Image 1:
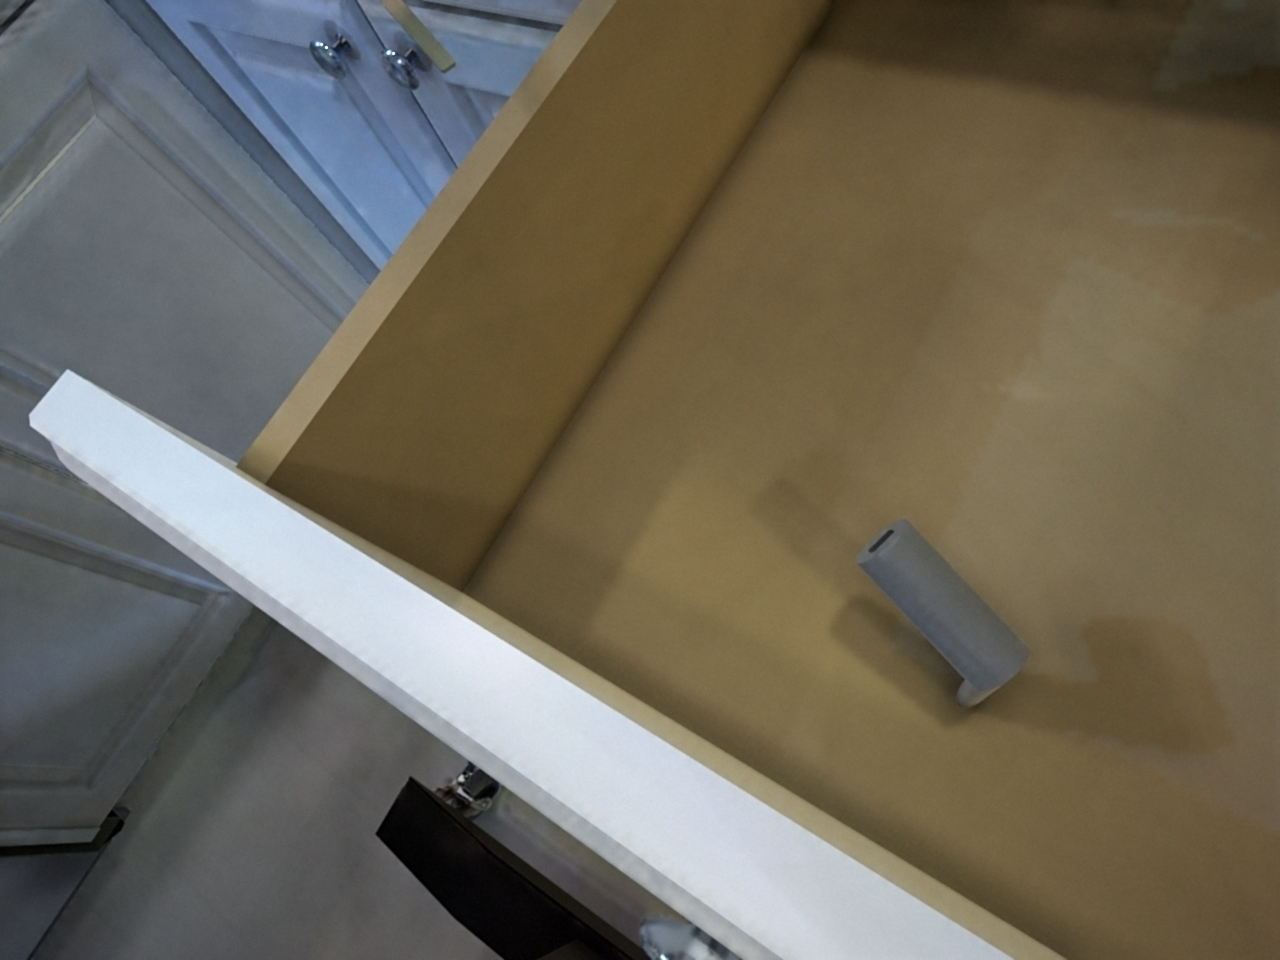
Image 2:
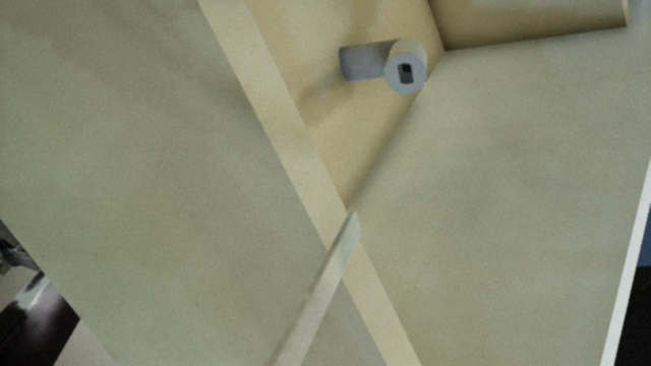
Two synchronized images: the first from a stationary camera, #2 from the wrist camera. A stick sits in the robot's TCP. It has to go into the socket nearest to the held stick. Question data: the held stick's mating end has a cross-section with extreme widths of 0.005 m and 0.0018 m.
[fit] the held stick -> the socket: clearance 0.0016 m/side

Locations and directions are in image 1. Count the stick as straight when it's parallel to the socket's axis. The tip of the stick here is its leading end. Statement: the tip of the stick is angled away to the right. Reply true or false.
false

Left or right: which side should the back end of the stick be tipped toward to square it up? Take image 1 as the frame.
Left

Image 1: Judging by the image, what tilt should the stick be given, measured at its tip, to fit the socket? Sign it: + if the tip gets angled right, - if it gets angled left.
2°

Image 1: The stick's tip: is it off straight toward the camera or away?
Toward, by 6°.

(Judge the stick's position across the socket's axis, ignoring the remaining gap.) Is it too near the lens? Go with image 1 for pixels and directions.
No

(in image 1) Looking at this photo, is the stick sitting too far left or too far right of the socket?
It's sitting too far right.

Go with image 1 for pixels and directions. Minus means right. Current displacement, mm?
-3 mm
